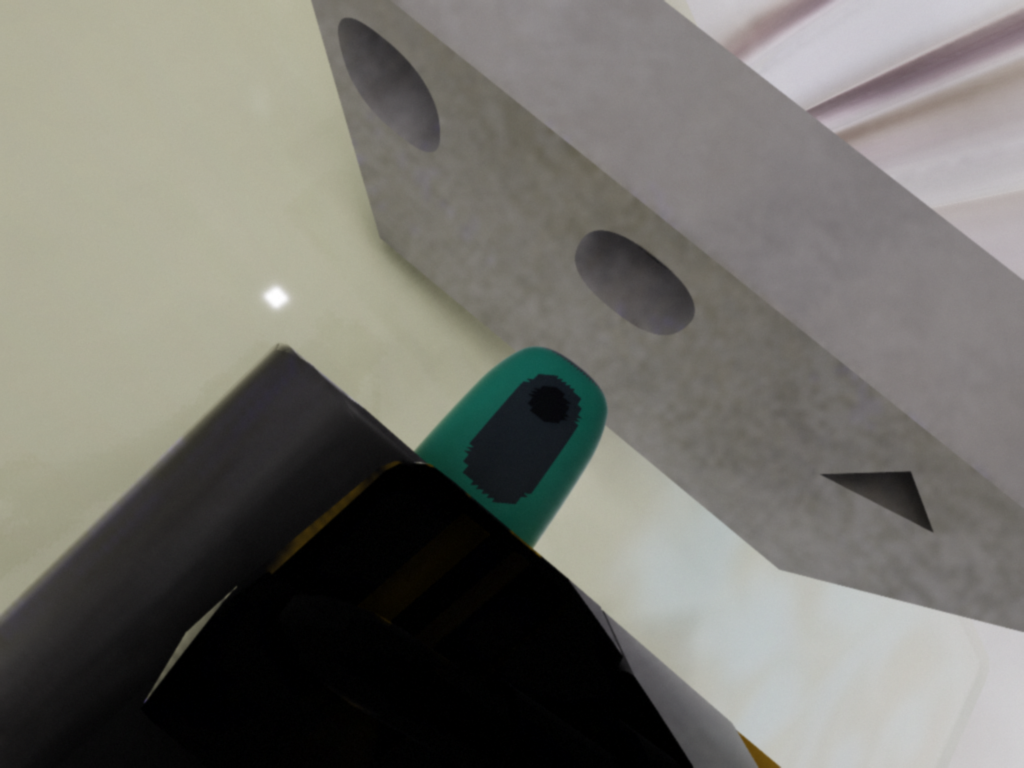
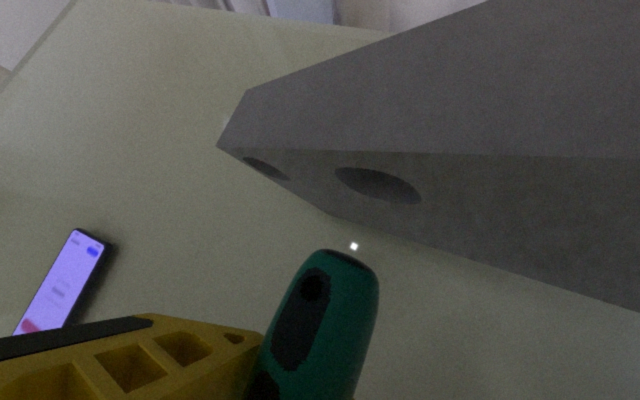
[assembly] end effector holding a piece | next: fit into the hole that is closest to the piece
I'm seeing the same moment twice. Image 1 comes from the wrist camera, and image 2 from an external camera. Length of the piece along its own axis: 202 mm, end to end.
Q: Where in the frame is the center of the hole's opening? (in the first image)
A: (630,286)

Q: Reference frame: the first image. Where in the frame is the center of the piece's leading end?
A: (572,370)

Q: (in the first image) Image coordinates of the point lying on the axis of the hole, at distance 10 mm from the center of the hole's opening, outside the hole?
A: (605,316)

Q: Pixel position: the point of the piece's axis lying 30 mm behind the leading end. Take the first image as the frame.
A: (485,481)

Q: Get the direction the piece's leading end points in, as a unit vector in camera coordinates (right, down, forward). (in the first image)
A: [0.61, -0.74, 0.27]

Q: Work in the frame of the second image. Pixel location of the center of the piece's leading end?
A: (349,254)

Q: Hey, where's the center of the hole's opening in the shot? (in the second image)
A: (375,186)

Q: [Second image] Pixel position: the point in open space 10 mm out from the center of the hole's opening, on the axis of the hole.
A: (365,211)

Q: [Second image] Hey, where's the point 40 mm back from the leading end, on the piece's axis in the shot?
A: (298,383)

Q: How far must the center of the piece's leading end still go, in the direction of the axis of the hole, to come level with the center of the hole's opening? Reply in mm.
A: 26 mm

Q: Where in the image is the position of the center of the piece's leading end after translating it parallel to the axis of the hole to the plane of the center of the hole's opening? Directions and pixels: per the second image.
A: (377,184)

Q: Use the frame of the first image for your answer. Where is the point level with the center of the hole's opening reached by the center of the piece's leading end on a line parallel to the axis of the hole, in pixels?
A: (640,287)

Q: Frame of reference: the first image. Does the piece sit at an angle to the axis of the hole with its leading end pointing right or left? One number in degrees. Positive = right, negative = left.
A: -1

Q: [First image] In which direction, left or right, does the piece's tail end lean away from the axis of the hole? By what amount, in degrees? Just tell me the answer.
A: Right, 1°

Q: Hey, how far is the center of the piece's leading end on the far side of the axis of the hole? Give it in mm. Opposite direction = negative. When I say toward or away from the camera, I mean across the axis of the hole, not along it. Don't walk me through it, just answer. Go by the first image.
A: -2

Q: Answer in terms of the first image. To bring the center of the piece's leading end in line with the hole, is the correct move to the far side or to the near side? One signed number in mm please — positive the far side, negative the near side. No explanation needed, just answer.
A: +2

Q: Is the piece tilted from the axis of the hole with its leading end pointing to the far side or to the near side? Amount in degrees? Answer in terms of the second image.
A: Far side, 2°

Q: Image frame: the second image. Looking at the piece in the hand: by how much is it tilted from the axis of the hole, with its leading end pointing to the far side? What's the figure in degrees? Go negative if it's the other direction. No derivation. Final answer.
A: +2
